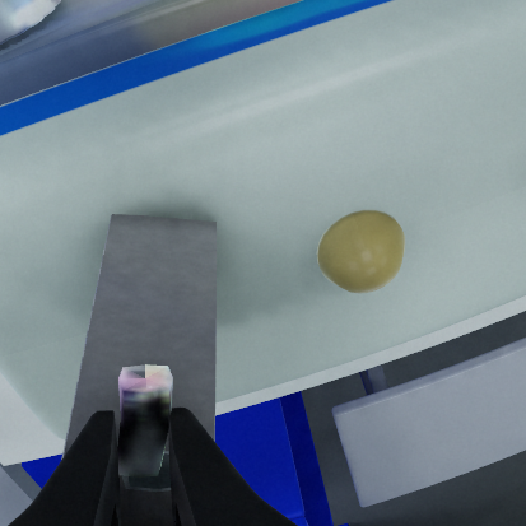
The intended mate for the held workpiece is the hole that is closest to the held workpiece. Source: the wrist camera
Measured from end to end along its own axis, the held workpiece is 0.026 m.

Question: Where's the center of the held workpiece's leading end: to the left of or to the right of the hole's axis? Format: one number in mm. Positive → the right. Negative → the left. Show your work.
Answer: Leading end at (138, 465), hole at (157, 470)
Gap along the axis ≈ 0.9 mm
Pushed straight in, it lands at (138, 468)
Its miss has a component of 19.5 px to the left
Scale that way ≈ 5.97 px/mm
Offset = 19.5 / 5.97 = 3.3 mm
Answer: -3.3
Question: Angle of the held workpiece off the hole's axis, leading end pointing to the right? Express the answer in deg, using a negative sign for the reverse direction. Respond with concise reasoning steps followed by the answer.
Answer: Leading end at (138, 465)
20 mm back along its center line: (143, 401)
If it were straight, that would be at (145, 390)
The difference has a component of 0.4 px to the left
At about 6.83 px/mm, that's 0.4 / 6.83 = 0.1 mm
Its rear end leans asin(0.1 / 20) = 0° that way
Answer: 0
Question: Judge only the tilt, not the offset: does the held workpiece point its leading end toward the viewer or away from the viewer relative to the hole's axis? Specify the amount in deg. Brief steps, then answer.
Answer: Leading end at (138, 465)
20 mm back along its center line: (143, 401)
If it were straight, that would be at (145, 390)
The difference has a component of 10.4 px toward the viewer
At about 5.15 px/mm, that's 10.4 / 5.15 = 2.0 mm
Its rear end leans asin(2.0 / 20) = 6° that way, so its leading end points away from the viewer
Answer: away, 6 degrees
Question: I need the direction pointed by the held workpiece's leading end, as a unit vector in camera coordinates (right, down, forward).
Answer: [-0.03, 0.80, 0.60]
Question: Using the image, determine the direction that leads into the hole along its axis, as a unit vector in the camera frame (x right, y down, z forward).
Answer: [-0.04, 0.86, 0.51]
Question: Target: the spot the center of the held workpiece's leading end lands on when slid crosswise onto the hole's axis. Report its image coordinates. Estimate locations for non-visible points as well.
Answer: (158, 467)
